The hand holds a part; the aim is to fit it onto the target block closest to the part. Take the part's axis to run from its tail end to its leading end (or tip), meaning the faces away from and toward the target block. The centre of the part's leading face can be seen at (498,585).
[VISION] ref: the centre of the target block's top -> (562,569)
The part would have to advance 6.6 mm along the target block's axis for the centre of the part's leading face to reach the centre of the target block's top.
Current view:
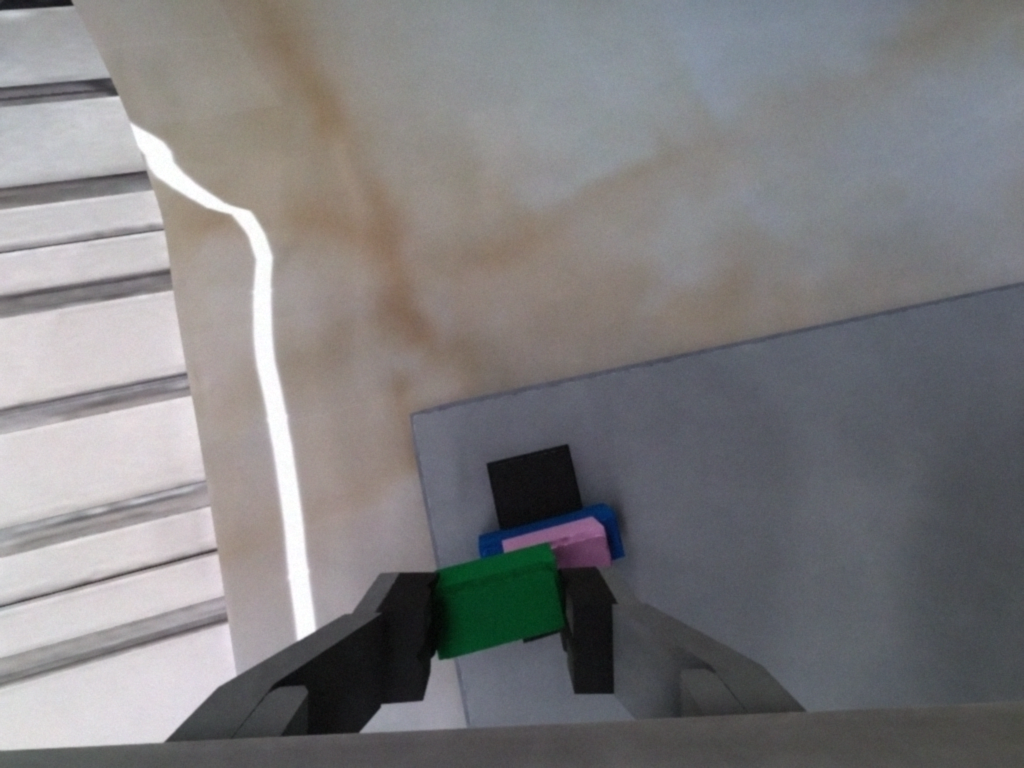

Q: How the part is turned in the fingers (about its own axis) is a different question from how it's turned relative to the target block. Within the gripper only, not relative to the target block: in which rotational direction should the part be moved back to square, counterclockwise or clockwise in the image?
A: Clockwise

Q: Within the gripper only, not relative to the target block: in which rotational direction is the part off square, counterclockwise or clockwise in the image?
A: Counterclockwise

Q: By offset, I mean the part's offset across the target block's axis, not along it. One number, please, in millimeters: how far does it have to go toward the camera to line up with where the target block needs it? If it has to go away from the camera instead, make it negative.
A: -6.1 mm

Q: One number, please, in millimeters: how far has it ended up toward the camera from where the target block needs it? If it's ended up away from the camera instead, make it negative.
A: +6.1 mm

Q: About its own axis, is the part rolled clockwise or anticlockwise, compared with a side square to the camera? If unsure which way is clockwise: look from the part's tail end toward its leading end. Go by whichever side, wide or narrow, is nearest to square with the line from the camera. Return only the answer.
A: Anticlockwise

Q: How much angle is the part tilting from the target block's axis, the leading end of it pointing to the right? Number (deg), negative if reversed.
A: 3.5

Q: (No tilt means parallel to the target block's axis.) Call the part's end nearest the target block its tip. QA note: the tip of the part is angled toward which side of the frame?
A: Right

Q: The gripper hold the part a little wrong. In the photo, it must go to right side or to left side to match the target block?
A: Right side

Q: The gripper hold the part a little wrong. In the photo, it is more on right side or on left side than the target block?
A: Left side
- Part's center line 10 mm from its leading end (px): (498,609)
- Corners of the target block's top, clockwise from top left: (508,559), (604,533), (614,580), (518,608)
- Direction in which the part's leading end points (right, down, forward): [-0.04, 0.08, 1.00]
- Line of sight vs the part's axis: 28.7°
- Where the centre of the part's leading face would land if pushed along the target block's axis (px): (497,572)
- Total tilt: 3.6°
